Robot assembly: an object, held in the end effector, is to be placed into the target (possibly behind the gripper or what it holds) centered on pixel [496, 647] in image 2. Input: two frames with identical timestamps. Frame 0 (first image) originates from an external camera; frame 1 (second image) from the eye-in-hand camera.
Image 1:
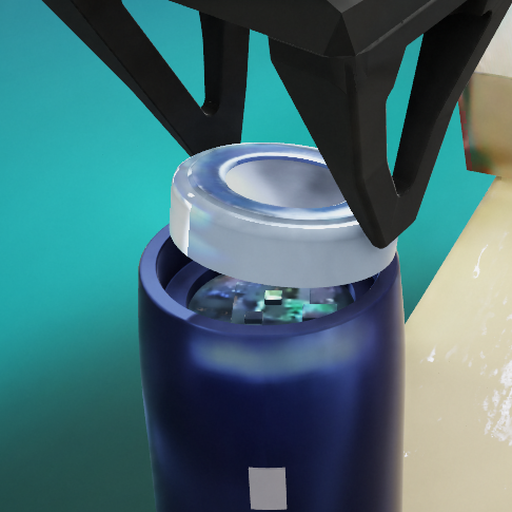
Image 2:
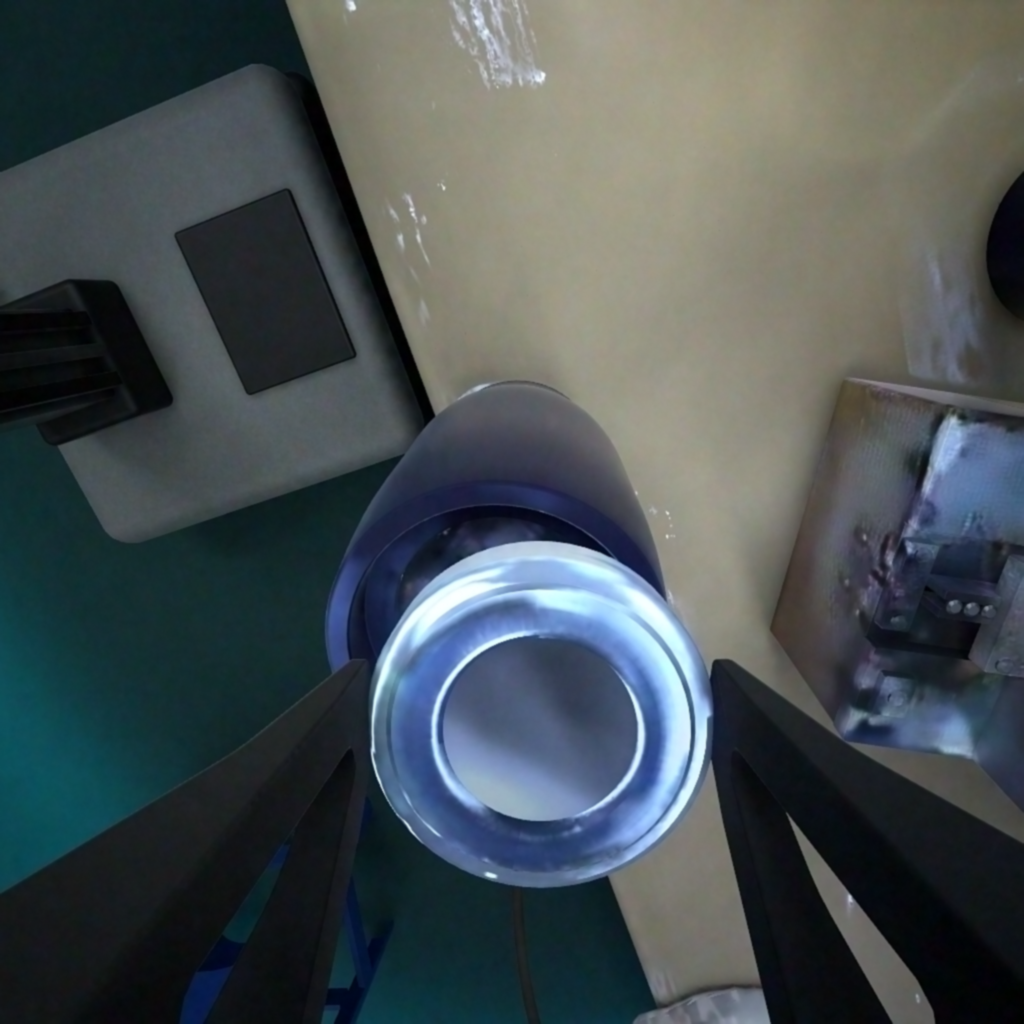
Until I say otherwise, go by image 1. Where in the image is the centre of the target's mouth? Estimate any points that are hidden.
(269, 258)
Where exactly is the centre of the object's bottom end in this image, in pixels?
(283, 234)
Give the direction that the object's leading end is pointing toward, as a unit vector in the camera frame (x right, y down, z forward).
[-0.12, 0.87, 0.47]
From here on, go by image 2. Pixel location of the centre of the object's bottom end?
(538, 695)
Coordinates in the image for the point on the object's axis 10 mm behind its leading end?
(539, 719)
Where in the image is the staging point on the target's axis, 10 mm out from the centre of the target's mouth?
(493, 673)
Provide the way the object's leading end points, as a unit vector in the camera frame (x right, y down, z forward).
[0.02, -0.14, 0.99]
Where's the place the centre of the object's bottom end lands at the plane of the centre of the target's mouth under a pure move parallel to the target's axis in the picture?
(538, 660)
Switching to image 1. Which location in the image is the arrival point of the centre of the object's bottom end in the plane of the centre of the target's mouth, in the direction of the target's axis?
(285, 273)
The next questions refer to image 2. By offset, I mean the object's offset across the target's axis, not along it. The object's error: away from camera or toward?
Away from the camera.
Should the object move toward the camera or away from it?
toward
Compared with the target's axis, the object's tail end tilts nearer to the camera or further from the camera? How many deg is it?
10° nearer
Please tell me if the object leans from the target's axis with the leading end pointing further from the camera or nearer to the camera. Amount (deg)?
10° further
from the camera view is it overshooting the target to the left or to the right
to the right
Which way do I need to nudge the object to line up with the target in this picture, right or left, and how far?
Left, 9 mm
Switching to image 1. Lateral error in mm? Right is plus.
4 mm
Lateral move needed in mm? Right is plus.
-4 mm
